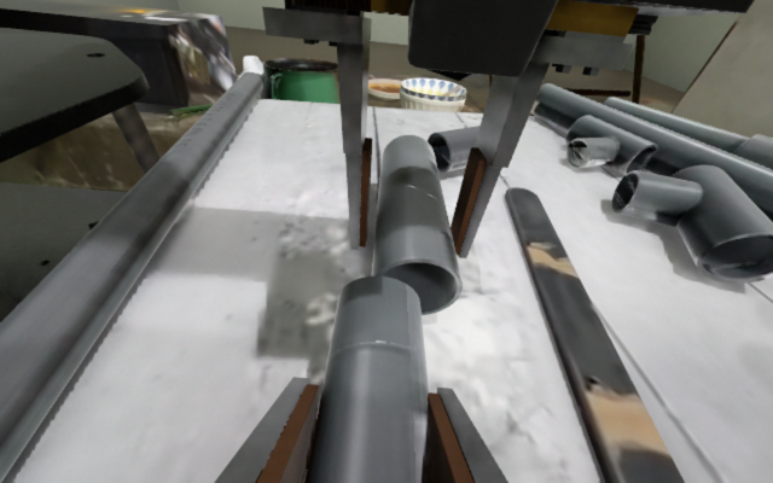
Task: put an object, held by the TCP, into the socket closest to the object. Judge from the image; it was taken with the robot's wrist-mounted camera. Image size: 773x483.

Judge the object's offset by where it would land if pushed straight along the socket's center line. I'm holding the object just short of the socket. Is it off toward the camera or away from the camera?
It's off toward the camera.

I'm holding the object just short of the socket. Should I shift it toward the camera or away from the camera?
I should shift it away from the camera.

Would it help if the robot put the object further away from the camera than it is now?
Yes

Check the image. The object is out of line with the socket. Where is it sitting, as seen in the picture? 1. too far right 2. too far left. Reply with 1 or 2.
2

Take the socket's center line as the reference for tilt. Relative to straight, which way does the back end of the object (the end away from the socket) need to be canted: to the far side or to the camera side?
Far side

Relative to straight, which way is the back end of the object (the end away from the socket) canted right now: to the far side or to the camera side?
Camera side

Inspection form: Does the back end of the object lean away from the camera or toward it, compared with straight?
The back end leans 4° toward the camera.
